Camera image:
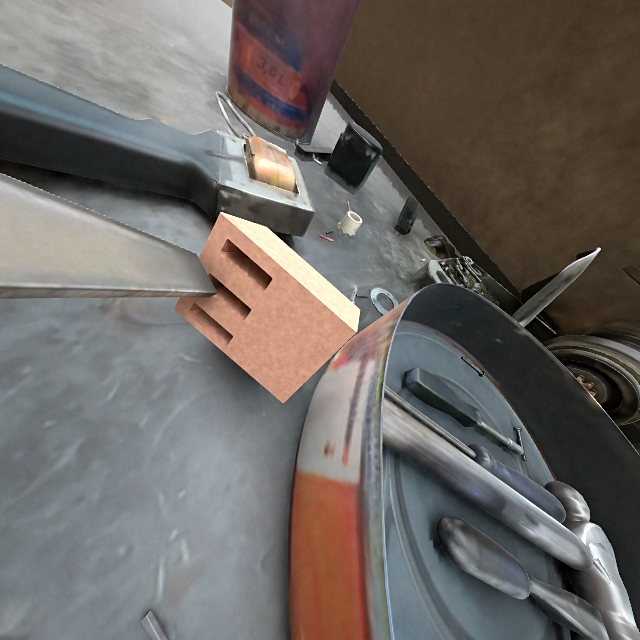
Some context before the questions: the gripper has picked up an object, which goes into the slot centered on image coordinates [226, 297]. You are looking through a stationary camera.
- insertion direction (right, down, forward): [0.23, -0.29, 0.93]
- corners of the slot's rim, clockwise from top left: (209, 272), (251, 309), (243, 321), (202, 286)
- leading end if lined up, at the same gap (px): (222, 299)
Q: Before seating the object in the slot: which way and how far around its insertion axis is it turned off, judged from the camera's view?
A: clockwise 21°
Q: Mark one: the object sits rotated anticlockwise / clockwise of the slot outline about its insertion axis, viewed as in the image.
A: clockwise
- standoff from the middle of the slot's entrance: 2.5 mm
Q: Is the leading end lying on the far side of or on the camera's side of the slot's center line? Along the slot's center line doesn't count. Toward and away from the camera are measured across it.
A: far side
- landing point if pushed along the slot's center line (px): (208, 275)
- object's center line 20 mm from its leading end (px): (153, 265)
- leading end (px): (202, 275)
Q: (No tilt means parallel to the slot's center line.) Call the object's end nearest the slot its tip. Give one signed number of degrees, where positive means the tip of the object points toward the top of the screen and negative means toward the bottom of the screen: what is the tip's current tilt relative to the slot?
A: -10
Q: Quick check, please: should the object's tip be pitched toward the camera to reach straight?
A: Yes
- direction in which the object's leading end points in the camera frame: [0.06, -0.09, 0.99]
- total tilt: 15°
